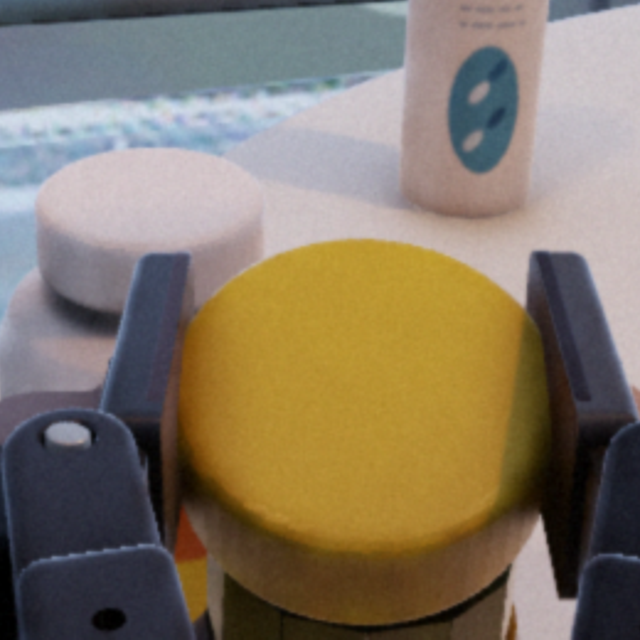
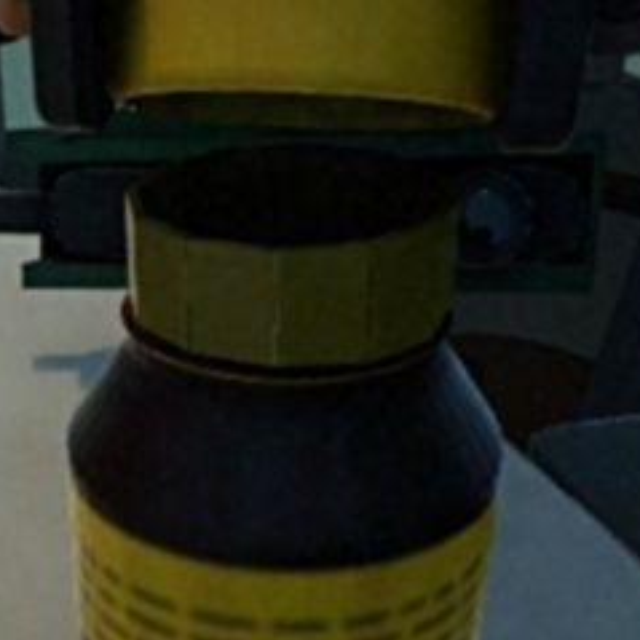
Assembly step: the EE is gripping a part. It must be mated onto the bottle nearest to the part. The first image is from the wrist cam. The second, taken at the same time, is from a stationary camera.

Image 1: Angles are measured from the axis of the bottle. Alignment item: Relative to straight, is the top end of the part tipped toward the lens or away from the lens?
The top end is tipped 20° toward the lens.
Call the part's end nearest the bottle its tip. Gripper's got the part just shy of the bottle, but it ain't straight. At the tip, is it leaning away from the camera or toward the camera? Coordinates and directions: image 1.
Away
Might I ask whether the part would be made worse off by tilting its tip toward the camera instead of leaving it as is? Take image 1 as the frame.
No
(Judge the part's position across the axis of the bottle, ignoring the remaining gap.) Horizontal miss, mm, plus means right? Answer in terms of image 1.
-1 mm
